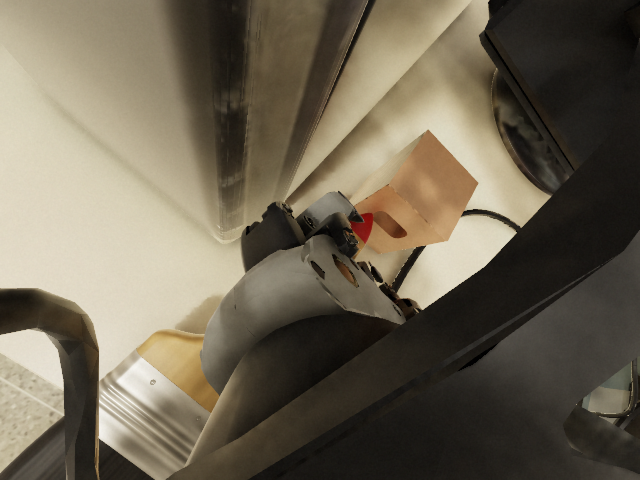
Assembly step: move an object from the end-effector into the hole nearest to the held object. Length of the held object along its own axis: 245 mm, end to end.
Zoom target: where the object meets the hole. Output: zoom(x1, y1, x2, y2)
zoom(310, 160, 440, 290)
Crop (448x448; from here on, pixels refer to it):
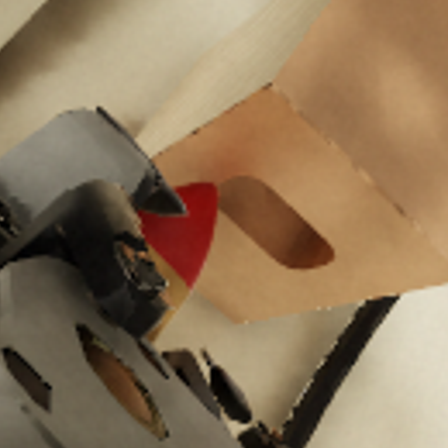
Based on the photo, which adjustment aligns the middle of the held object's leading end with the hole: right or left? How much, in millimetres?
15.8 mm right
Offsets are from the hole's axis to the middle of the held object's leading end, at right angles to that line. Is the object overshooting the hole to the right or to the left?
left
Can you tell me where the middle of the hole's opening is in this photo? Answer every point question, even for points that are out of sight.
(271, 224)
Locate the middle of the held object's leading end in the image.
(211, 186)
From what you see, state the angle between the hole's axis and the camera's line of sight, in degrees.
58
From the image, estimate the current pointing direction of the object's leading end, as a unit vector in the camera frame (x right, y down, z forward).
[0.64, -0.69, 0.33]
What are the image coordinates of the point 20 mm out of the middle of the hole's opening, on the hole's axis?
(227, 291)
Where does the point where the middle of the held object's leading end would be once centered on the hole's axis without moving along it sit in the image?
(269, 227)
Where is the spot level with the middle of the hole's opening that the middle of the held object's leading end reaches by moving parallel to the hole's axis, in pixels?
(214, 183)
